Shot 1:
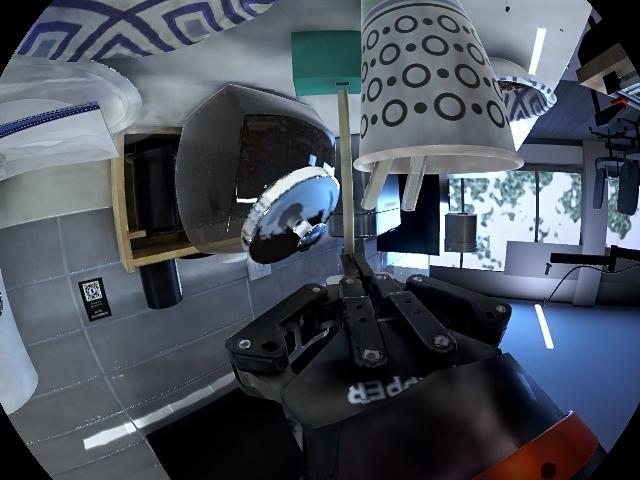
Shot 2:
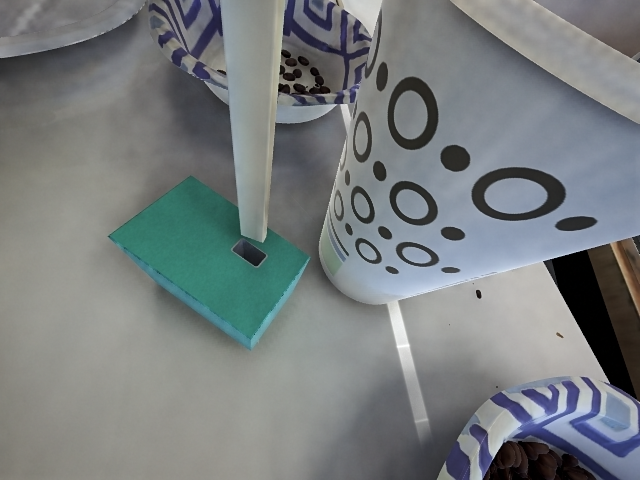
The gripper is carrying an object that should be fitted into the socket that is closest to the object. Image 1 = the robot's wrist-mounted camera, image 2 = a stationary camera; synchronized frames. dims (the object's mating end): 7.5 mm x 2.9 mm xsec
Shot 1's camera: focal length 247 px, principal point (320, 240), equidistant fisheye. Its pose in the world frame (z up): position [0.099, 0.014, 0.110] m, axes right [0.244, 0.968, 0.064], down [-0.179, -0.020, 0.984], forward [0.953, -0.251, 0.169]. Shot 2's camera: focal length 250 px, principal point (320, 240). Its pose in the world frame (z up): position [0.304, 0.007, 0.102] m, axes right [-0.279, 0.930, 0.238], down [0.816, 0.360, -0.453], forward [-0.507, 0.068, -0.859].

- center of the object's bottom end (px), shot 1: (342, 90)
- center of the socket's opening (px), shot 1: (342, 83)
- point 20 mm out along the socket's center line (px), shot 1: (344, 107)
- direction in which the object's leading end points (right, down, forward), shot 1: [-0.04, -0.99, -0.15]
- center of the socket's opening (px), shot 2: (249, 252)
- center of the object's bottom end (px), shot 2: (253, 235)
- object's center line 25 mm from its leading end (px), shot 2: (254, 179)
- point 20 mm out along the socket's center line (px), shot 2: (249, 220)
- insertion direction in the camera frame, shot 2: [-0.24, 0.45, 0.86]
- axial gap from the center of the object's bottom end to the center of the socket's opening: 6.9 mm
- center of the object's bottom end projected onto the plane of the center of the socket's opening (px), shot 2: (253, 244)
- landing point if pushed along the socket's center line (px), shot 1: (341, 82)

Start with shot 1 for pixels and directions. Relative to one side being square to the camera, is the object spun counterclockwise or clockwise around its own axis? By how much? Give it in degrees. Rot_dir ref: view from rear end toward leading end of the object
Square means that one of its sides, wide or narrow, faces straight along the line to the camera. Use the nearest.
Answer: Hard to tell from this view: somewhere between 12° clockwise and 33° counterclockwise. A closer look or another angle would help.

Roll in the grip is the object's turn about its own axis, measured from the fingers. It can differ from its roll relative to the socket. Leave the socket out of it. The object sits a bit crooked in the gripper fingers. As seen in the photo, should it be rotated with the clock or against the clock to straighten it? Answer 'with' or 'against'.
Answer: with

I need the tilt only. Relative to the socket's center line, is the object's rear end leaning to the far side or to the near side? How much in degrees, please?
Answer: 1° to the near side

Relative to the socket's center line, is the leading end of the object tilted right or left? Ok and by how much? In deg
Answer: 1° right

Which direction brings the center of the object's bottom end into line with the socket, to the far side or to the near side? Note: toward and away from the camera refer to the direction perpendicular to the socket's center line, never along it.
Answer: far side

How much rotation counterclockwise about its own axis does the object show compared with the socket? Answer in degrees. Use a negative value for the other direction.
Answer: 15

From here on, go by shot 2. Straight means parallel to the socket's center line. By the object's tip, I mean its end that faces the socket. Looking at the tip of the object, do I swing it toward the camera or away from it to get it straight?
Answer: Away

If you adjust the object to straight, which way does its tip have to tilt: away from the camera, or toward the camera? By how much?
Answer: Away from the camera, 2 degrees
